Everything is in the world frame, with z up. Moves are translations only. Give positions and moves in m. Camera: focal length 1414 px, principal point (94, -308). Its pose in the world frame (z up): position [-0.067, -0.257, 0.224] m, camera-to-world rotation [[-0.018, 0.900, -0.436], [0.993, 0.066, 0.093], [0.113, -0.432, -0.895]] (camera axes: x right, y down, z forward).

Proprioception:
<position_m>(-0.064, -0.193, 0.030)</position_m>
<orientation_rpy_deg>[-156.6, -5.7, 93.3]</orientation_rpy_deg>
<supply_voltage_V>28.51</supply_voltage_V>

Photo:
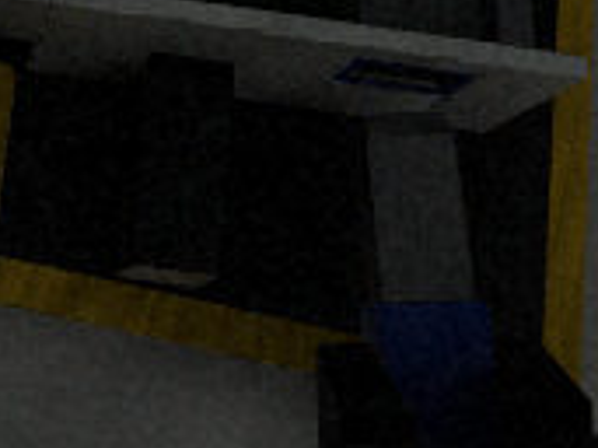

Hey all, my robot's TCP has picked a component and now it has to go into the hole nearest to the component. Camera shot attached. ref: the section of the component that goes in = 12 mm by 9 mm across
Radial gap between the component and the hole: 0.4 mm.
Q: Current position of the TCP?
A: (-0.064, -0.193, 0.030)
